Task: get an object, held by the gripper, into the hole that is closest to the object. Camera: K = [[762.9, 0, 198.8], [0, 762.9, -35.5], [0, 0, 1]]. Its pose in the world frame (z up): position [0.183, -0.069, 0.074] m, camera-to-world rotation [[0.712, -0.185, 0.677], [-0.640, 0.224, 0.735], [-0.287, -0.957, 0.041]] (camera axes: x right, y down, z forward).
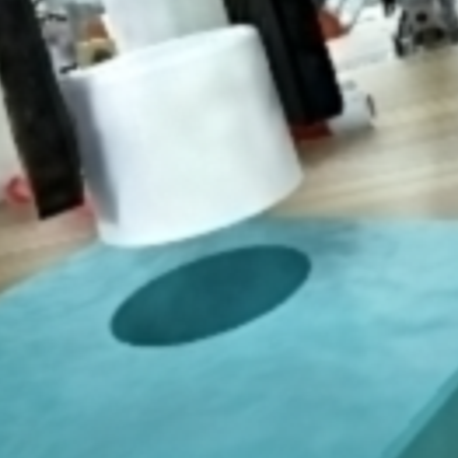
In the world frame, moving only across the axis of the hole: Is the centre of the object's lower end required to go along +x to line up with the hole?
yes
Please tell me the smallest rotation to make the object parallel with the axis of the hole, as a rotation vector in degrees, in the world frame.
[0, -1, 0]
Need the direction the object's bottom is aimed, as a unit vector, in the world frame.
[-0.01, 0.00, -1.00]
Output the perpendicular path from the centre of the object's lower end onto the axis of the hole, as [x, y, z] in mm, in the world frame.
[3.6, 9.4, 0.0]
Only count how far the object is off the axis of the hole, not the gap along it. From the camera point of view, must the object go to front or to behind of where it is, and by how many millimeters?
To behind, 9.7 mm
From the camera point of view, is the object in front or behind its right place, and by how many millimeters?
In front, 9.7 mm
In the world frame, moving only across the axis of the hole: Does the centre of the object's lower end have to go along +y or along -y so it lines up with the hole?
+y
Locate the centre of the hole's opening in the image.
(210,290)
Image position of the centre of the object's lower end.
(201,203)
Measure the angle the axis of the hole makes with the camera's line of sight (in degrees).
70°
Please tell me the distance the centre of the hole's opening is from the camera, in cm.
14.6 cm
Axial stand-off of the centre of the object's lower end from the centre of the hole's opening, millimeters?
17.4 mm
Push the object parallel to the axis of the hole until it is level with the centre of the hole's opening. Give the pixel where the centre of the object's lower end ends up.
(232,306)
